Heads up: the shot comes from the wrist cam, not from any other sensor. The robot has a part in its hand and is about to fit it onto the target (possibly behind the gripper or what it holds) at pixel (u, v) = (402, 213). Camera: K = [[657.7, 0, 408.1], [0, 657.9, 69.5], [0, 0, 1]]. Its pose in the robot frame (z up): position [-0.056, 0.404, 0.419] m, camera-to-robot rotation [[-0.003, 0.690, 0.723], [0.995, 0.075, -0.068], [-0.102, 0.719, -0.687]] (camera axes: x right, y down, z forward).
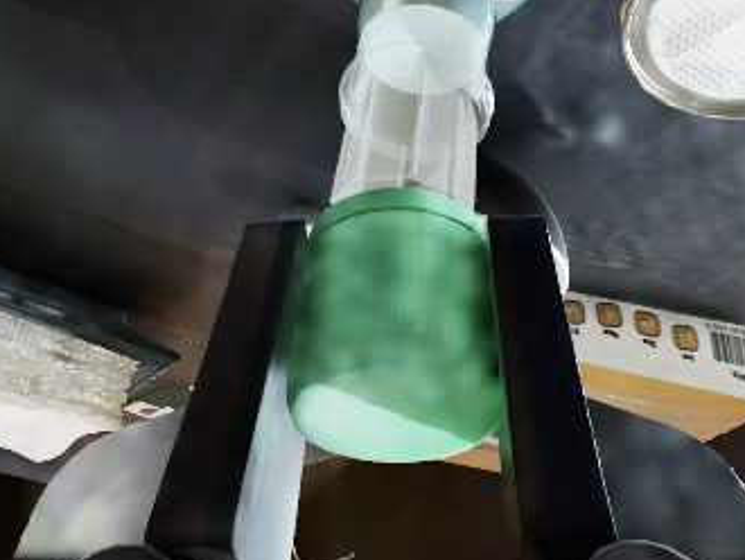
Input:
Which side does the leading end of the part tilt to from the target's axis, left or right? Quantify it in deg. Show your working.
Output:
Leading end at (398, 248)
20 mm back along its center line: (396, 394)
If it were straight, that would be at (379, 404)
The difference has a component of 15.4 px right
At about 8.74 px/mm, that's 15.4 / 8.74 = 1.8 mm
Its tail end leans asin(1.8 / 20) = 5° that way, so its leading end points left
Answer: left, 5°
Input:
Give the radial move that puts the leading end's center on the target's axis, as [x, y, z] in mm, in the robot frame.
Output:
[-0.5, -0.1, 0.0]
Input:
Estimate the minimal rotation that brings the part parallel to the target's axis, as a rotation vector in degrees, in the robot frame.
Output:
[6, 9, 0]
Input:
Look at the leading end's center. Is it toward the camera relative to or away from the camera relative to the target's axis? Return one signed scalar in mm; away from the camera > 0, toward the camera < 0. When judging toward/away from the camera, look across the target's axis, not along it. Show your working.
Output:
Leading end at (398, 248), target at (402, 213)
Gap along the axis ≈ 5.1 mm
Pushed straight on, it lands at (402, 215)
Its miss has a component of 1.8 px away from the camera
Scale that way ≈ 3.72 px/mm
Offset = 1.8 / 3.72 = 0.5 mm
Answer: 0.5
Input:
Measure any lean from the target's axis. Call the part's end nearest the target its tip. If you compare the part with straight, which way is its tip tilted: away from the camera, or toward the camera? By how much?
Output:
Away from the camera, 10 degrees
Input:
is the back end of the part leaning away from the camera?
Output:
no
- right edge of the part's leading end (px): (488, 253)
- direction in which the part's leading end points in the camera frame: [0.00, -0.60, 0.80]
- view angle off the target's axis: 59°
